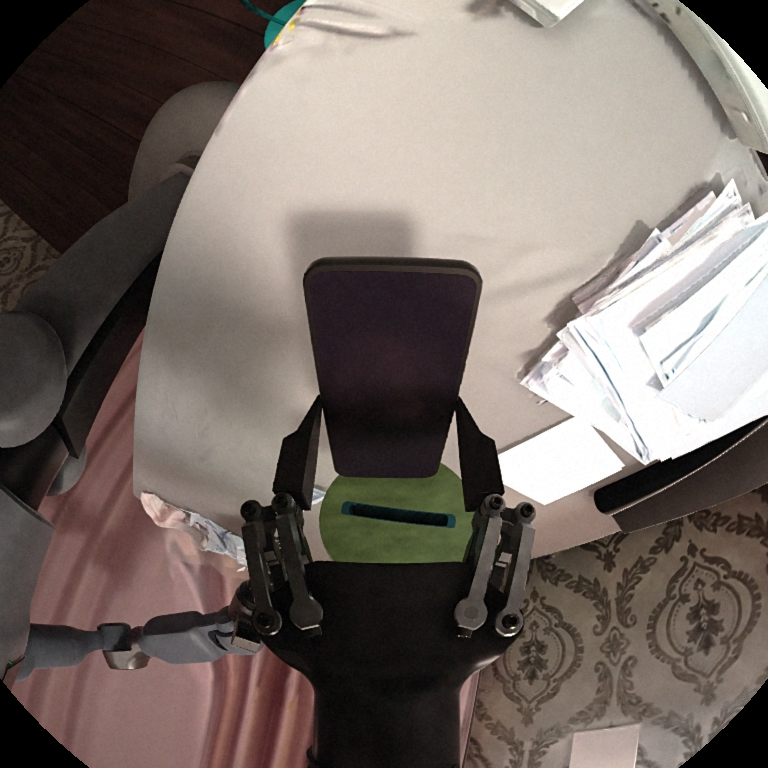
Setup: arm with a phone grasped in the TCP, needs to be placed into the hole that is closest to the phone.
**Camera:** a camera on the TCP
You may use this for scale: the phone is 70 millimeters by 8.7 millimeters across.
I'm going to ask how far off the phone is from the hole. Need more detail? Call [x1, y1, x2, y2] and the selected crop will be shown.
[220, 150, 660, 590]
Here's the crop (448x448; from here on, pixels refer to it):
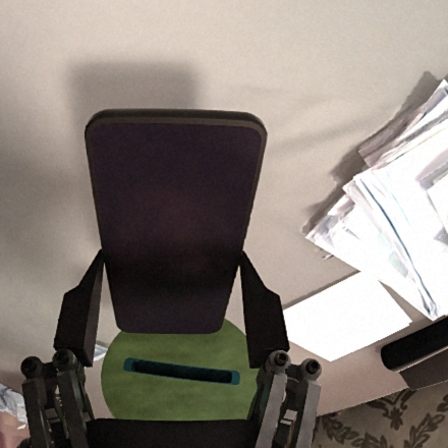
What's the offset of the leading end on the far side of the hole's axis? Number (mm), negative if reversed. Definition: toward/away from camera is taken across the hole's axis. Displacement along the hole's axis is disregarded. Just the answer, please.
22.2
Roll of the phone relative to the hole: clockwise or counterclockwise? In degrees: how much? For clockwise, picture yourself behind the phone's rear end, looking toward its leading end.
9° counterclockwise
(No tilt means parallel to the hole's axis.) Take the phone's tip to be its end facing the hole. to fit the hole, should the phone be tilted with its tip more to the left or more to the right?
right
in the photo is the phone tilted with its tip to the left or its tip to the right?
left
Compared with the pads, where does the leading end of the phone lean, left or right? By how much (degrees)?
1° left
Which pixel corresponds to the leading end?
(169, 329)
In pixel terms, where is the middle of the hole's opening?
(181, 372)
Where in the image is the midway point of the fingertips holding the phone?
(172, 247)
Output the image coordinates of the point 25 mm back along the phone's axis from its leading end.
(169, 309)
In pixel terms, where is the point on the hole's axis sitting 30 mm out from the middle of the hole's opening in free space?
(182, 353)
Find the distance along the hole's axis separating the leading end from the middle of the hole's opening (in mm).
21.3
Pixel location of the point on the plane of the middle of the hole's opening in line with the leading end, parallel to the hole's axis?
(169, 344)
